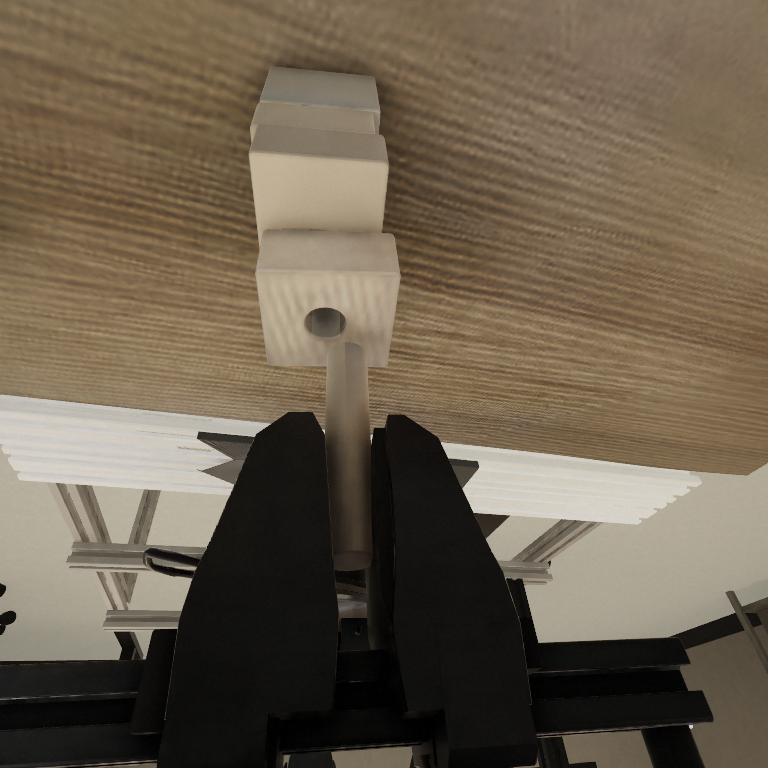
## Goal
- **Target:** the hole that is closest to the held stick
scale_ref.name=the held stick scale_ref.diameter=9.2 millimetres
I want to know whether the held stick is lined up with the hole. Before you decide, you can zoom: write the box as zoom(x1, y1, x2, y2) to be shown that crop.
zoom(230, 270, 470, 510)
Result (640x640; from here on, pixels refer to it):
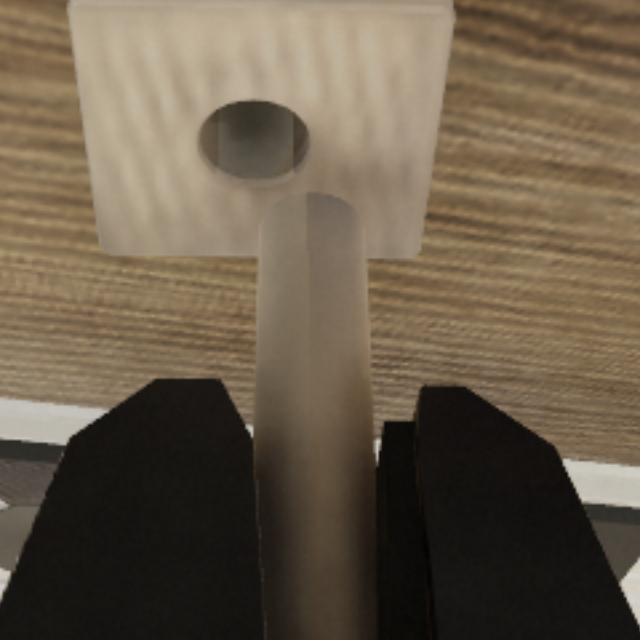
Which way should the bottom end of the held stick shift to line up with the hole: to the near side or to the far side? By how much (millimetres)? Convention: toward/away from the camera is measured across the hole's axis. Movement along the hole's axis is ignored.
near side, 4.7 mm
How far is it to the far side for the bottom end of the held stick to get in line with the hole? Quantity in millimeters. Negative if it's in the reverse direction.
-4.7
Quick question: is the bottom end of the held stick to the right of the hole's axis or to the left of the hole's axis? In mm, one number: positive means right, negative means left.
+5.0
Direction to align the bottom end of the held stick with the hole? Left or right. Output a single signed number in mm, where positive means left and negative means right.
+5.0
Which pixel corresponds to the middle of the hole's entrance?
(255, 147)
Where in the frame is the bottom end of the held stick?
(312, 228)
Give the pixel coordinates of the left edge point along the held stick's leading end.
(258, 227)
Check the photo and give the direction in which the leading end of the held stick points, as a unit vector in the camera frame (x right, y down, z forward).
[-0.06, -0.76, 0.65]
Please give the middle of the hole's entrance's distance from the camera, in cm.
11.0 cm
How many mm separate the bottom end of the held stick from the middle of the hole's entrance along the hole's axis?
5.1 mm
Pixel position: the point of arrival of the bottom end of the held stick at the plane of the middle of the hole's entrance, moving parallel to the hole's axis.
(311, 187)
